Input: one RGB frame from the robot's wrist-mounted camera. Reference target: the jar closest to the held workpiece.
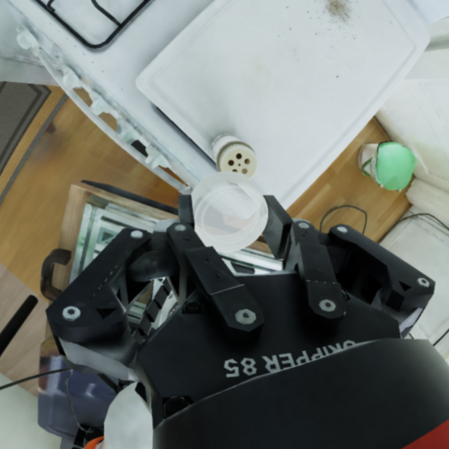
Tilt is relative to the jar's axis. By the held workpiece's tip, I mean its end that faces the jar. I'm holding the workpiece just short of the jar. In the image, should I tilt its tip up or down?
Down
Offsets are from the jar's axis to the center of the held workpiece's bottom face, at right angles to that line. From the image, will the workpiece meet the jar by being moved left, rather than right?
No
